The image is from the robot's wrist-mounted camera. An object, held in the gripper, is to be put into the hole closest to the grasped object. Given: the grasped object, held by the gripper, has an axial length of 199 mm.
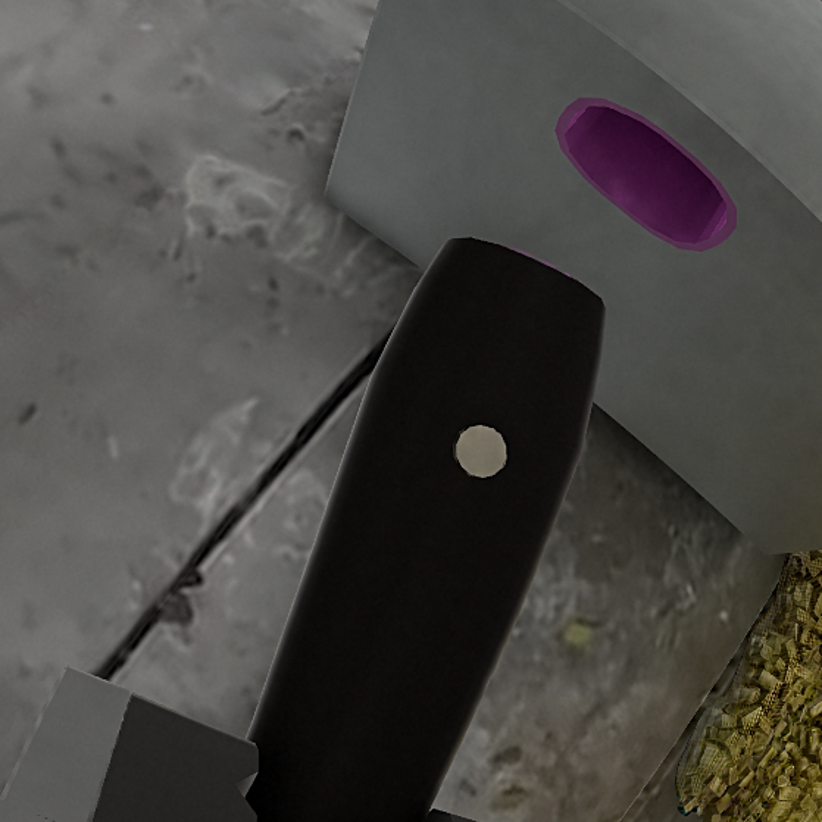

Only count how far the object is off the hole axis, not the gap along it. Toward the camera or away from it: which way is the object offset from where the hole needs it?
Toward
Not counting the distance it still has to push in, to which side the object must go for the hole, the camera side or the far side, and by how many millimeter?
To the far side, 2.9 mm.
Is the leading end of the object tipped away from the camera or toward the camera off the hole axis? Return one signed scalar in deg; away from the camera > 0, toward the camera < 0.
-3
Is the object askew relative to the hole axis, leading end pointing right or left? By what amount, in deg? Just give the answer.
12 degrees left
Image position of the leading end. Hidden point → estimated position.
(534, 271)
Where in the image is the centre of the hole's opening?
(644, 175)
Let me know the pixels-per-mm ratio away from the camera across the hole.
6.2
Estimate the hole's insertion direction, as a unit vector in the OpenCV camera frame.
[0.56, -0.82, 0.13]
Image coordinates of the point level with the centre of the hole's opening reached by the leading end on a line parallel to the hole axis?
(631, 143)
